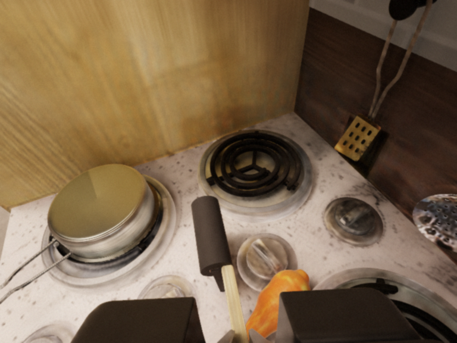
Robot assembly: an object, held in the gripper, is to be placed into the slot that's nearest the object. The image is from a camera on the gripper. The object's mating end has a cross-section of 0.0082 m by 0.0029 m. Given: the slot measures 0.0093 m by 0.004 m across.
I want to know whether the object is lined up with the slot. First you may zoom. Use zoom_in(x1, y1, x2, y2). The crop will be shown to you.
zoom_in(180, 220, 280, 320)
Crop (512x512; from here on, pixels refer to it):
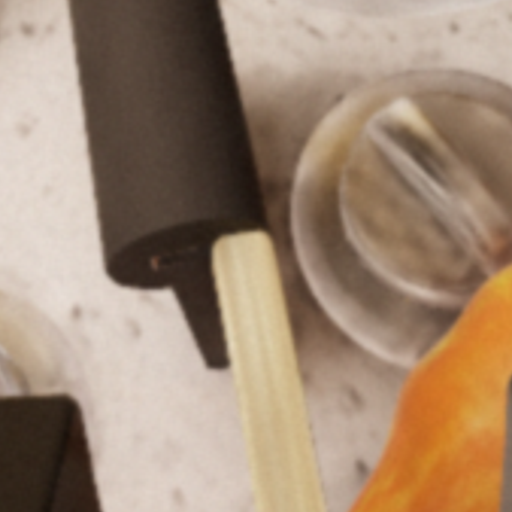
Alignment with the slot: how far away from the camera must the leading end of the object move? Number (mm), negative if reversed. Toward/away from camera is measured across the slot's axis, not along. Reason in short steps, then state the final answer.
Leading end at (240, 237), slot at (189, 255)
Gap along the axis ≈ 0.7 mm
Pushed straight in, it lands at (239, 232)
Its miss has a component of 10.3 px toward the camera
Scale that way ≈ 2.79 px/mm
Offset = 10.3 / 2.79 = 3.7 mm
=> +3.7
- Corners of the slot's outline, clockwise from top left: (153, 258), (221, 241), (224, 252), (157, 268)
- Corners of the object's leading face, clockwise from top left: (212, 238), (270, 229), (267, 237), (209, 246)
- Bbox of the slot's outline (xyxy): [153, 241, 224, 268]
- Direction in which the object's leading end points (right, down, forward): [-0.20, -0.74, 0.65]
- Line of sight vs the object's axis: 70 degrees
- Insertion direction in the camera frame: [-0.21, -0.73, 0.65]
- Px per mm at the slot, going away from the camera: 2.7
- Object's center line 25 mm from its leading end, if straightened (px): (283, 441)
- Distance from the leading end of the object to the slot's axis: 8.0 mm
